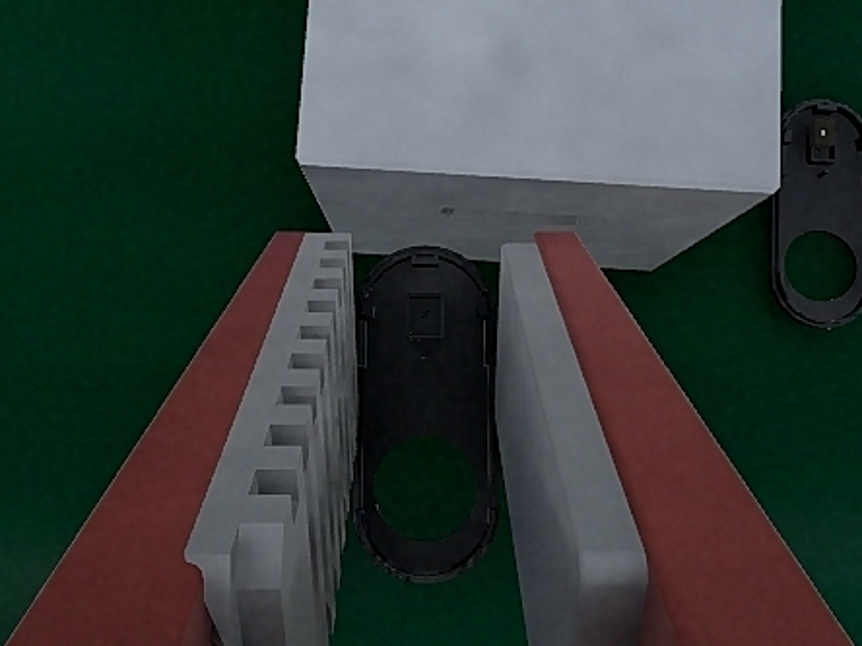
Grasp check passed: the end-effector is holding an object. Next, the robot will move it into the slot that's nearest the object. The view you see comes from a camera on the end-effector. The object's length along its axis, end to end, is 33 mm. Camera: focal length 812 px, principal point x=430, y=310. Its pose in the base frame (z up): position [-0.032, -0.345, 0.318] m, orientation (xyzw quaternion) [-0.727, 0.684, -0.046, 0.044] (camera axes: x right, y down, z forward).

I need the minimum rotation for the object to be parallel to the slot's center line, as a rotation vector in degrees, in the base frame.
[0, 1, -4]
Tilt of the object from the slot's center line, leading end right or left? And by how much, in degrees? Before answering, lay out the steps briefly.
Leading end at x=424, y=245
30 mm back along its center line: x=425, y=554
If it were straight, that would be at x=405, y=555
The difference has a component of 19.7 px right
At about 10.5 px/mm, that's 19.7 / 10.5 = 1.9 mm
Its tail end leans asin(1.9 / 30) = 4° that way, so its leading end points left
So: left, 4°
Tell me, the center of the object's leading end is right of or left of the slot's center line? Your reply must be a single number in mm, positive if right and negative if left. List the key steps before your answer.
Leading end at x=424, y=245, slot at x=508, y=217
Gap along the axis ≈ 5.2 mm
Pushed straight in, it lands at x=428, y=194
Its miss has a component of 81.4 px left
Scale that way ≈ 9.54 px/mm
Offset = 81.4 / 9.54 = 8.5 mm
So: -8.5
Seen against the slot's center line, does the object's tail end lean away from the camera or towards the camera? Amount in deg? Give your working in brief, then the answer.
Leading end at x=424, y=245
30 mm back along its center line: x=425, y=554
If it were straight, that would be at x=405, y=555
The difference has a component of 1.5 px away from the camera
At about 1.86 px/mm, that's 1.5 / 1.86 = 0.8 mm
Its tail end leans asin(0.8 / 30) = 2° that way, so its leading end points towards the camera
So: away, 2°
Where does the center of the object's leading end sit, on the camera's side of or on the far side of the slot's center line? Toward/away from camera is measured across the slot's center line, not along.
camera's side
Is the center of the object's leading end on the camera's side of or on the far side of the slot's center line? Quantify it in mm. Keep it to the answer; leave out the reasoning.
camera's side, 8.0 mm
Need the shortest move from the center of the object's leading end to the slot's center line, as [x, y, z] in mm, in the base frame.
[0.0, -8.8, -7.7]
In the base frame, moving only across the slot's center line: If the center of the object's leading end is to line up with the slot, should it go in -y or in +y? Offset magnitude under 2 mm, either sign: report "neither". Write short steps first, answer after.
Move right ≈ 8.5 mm, along [0.00, -1.00, 0.04]
Move away from the camera ≈ 8.0 mm, along [0.00, -0.04, -1.00]
y: 8.5 × -1.0 + 8.0 × -0.04 = -8.8 mm
So: -y
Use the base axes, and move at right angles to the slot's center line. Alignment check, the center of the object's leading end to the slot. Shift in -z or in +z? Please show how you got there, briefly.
Move right ≈ 8.5 mm, along [0.00, -1.00, 0.04]
Move away from the camera ≈ 8.0 mm, along [0.00, -0.04, -1.00]
z: 8.5 × 0.04 + 8.0 × -1.0 = -7.7 mm
So: -z
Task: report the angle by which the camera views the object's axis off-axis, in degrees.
80°
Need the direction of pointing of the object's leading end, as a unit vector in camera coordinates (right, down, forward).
[0.00, -0.99, 0.10]
